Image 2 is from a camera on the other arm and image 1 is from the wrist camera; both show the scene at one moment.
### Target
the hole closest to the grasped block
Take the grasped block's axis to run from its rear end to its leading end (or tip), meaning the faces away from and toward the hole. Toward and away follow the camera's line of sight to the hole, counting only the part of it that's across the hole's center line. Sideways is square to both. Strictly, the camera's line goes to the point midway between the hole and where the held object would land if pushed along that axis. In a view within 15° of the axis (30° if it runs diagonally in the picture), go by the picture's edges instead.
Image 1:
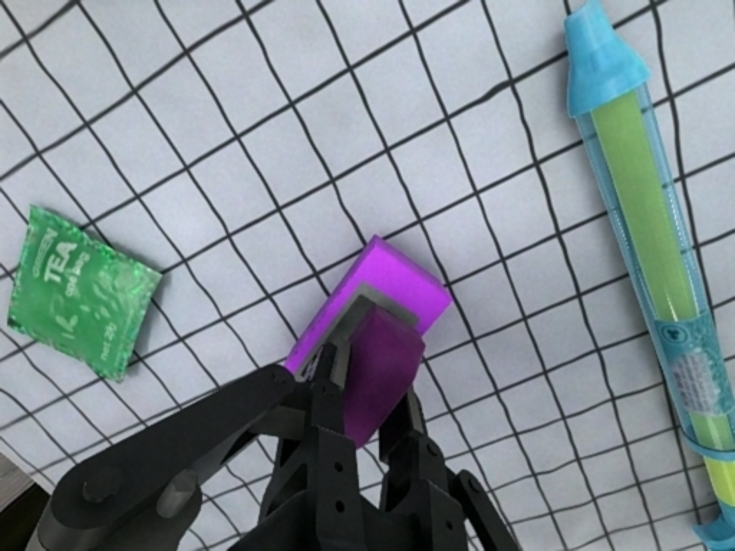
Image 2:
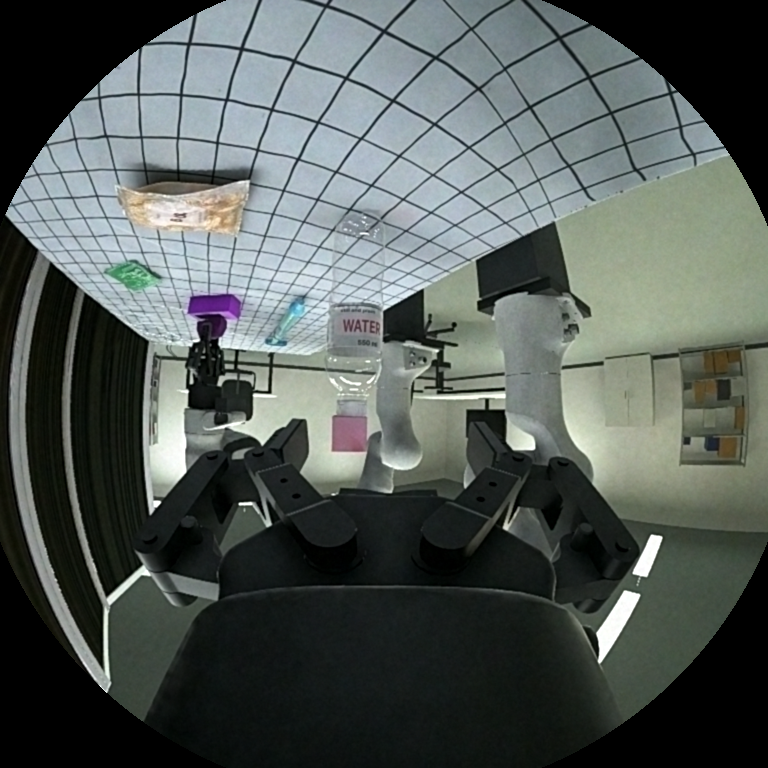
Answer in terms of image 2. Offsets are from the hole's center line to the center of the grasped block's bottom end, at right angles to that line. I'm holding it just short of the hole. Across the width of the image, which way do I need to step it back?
To the left.

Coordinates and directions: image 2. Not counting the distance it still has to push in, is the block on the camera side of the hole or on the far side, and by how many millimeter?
On the far side, 5 mm.

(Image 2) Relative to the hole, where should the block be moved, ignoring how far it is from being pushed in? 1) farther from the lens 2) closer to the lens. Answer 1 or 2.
2

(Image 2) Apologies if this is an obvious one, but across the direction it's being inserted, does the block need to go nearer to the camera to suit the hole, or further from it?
nearer

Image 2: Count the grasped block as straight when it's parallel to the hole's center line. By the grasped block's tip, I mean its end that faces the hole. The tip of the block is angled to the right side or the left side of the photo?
It is angled to the left side.
